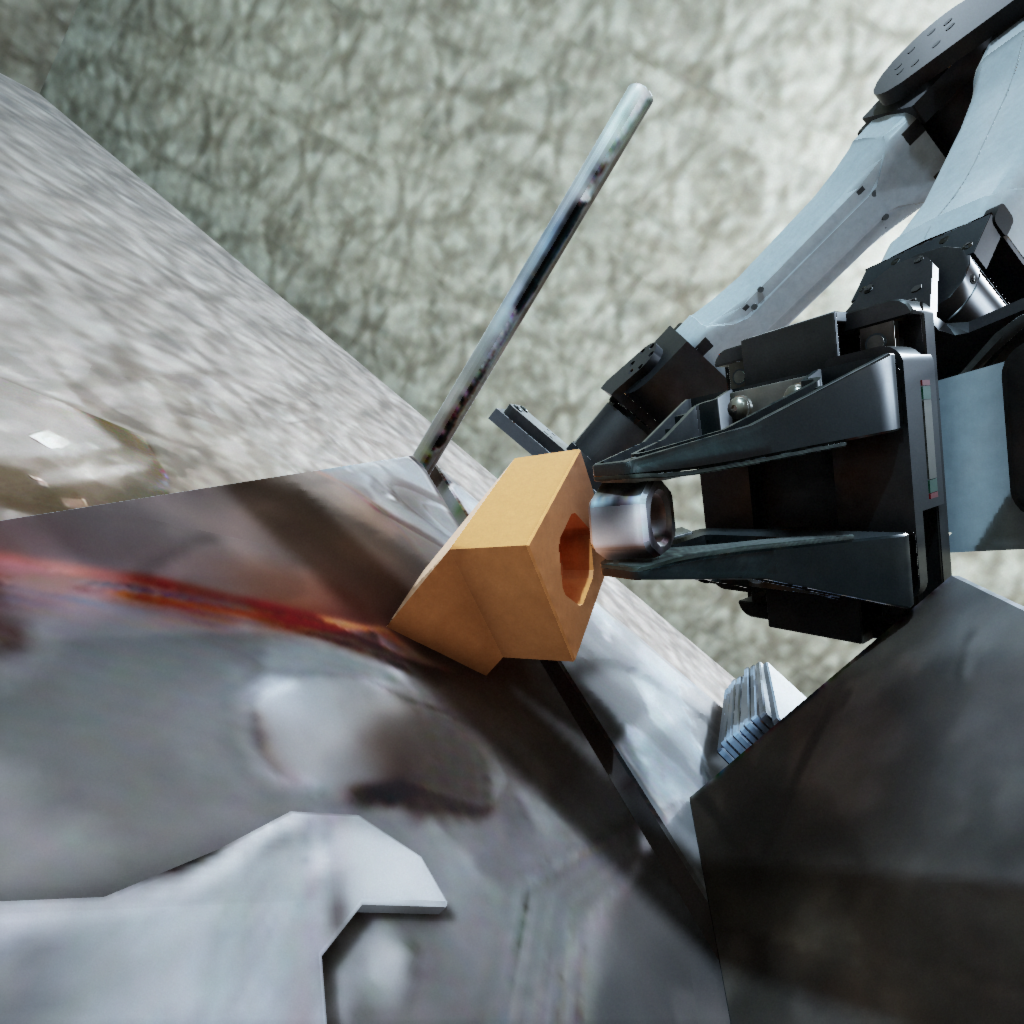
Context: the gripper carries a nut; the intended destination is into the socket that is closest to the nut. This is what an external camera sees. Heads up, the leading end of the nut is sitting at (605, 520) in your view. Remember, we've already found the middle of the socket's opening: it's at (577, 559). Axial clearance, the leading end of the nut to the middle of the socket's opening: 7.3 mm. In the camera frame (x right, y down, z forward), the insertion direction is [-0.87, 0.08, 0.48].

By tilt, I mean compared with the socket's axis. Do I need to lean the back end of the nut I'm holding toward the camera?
No.
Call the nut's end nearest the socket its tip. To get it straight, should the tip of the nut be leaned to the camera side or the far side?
Lean it 7° to the camera side.
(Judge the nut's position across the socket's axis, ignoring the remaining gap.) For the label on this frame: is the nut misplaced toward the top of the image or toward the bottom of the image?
Top
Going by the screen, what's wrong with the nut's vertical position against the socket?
It's high
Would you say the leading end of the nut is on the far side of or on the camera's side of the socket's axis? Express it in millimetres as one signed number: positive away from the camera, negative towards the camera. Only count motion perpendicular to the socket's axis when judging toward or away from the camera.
3.8
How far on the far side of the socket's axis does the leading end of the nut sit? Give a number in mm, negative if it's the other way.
3.8
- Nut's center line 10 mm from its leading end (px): (640, 518)
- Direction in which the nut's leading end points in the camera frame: [-0.80, 0.07, 0.59]
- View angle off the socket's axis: 68 degrees
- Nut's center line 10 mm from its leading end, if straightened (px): (641, 518)
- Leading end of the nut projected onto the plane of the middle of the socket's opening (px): (580, 522)
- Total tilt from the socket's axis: 7 degrees
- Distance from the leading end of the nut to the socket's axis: 10.6 mm
